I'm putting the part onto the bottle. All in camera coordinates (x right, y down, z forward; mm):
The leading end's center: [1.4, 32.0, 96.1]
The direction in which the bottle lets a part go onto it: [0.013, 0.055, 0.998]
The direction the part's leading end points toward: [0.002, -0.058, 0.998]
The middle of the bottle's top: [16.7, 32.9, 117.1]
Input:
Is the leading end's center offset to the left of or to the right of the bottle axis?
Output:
left

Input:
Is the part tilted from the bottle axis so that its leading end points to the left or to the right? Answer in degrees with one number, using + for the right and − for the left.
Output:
-1

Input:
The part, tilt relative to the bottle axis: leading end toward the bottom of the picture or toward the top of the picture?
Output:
up
